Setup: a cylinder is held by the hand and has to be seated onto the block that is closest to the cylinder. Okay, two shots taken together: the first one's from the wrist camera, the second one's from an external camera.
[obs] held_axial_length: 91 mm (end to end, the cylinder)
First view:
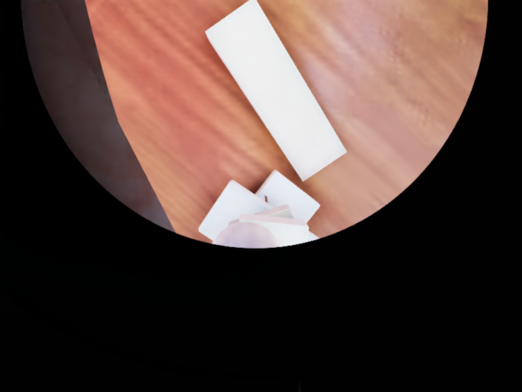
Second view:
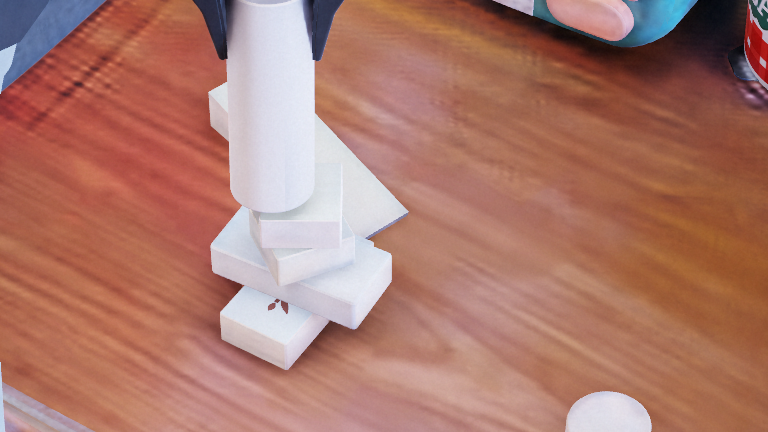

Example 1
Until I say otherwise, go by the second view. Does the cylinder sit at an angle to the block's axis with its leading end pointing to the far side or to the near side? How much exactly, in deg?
near side, 5 degrees
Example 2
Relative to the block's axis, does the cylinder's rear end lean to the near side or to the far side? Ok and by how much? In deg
far side, 5 degrees
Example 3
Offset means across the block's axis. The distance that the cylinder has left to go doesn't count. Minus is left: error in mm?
-10.2 mm
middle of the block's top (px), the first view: [270, 257]
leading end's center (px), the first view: [245, 258]
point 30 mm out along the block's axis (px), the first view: [273, 280]
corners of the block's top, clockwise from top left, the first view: [239, 218], [309, 225], [300, 295], [231, 288]
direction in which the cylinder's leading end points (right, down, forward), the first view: [-0.03, -0.04, 1.00]
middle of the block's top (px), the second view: [301, 191]
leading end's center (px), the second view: [272, 187]
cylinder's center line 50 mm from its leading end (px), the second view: [268, 76]
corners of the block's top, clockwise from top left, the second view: [262, 162], [342, 162], [341, 221], [258, 220]
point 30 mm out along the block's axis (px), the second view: [299, 130]
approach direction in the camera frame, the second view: [0.00, 0.70, 0.72]
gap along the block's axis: 2.9 mm
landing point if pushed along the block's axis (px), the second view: [272, 192]
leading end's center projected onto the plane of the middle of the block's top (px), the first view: [245, 256]
